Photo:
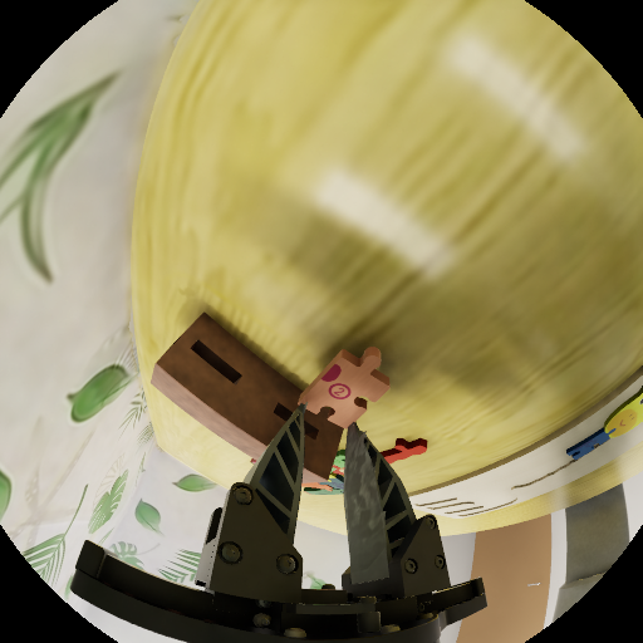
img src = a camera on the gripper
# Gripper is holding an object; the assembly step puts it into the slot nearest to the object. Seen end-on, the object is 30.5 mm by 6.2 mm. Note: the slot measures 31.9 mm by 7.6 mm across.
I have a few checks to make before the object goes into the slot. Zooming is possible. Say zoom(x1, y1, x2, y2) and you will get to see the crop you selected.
zoom(210, 280, 420, 490)
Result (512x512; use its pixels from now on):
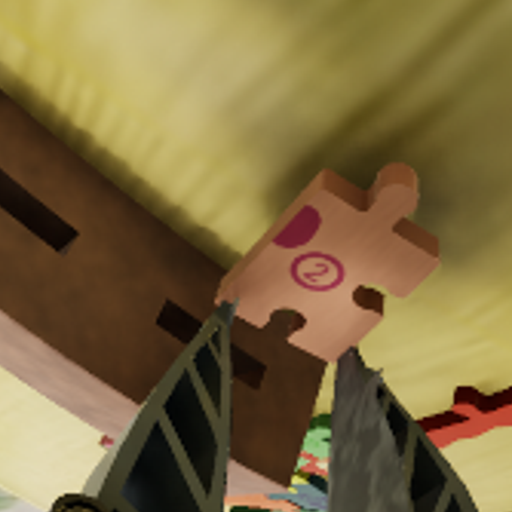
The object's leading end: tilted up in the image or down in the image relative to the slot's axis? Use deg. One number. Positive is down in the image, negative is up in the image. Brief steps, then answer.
Leading end at (277, 324)
30 mm back along its center line: (362, 246)
If it were straight, that would be at (379, 282)
The difference has a component of 39.7 px up in the image
At about 5.36 px/mm, that's 39.7 / 5.36 = 7.4 mm
Its tail end leans asin(7.4 / 30) = 14° that way, so its leading end points down in the image
Answer: 14
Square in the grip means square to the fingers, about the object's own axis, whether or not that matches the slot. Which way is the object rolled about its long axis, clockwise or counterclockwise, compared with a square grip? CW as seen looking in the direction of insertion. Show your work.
Across its leading end, its midline runs from (216, 292) to (335, 354)
Square in the fingers, that would run from (214, 298) to (335, 348)
So it's rolled about 6° clockwise
Answer: Clockwise
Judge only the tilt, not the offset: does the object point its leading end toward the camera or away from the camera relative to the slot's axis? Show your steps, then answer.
If it were straight, the object would be seen about 42° from end-on
It's seen about 45° from end-on
Its tail end leans 45 - 42 = 3° away from the camera, so its leading end points toward the camera
Answer: Toward
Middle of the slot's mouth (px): (213, 346)
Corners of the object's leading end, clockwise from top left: (219, 281), (336, 343), (334, 365), (212, 302)
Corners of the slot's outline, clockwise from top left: (167, 298), (267, 366), (258, 391), (154, 323)
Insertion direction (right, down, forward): [-0.61, 0.49, 0.62]
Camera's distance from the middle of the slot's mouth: 15.8 cm
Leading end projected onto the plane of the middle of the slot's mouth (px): (215, 348)
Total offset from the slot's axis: 0.7 mm
